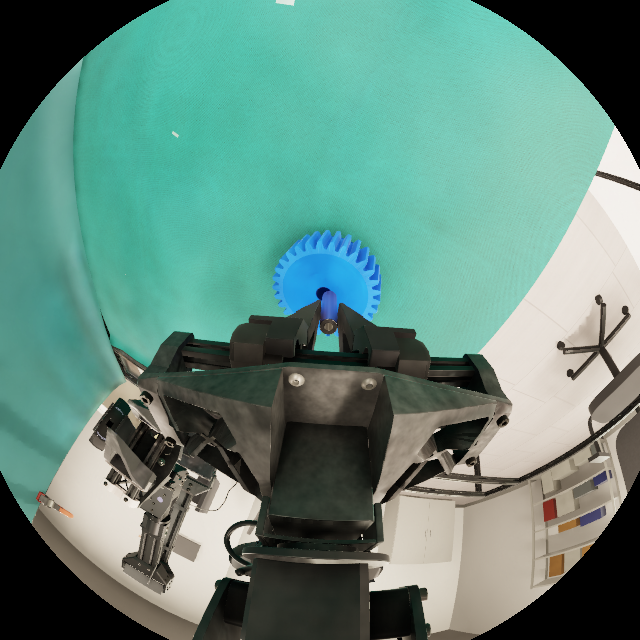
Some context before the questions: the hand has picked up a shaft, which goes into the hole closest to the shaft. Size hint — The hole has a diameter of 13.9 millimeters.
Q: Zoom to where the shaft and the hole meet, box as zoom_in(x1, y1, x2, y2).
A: zoom_in(270, 260, 370, 360)
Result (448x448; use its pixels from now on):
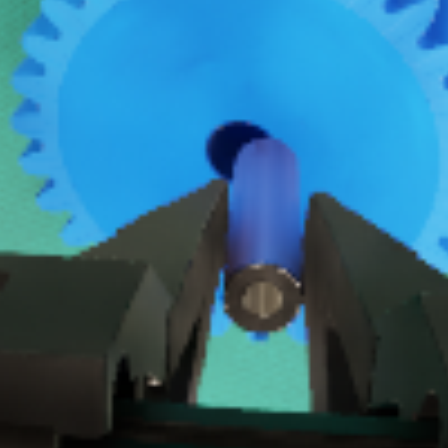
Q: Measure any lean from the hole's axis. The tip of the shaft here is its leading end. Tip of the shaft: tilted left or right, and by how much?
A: Left by 7°
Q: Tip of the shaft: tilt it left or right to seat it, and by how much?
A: Right by 7°
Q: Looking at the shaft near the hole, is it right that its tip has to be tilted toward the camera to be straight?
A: Yes
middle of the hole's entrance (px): (242, 154)
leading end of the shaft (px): (266, 166)
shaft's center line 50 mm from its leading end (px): (262, 289)
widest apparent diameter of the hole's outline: 71 px
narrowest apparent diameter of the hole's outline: 59 px
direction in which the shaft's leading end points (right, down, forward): [0.05, -0.45, 0.89]
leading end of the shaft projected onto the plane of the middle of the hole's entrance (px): (269, 158)
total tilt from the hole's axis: 15°
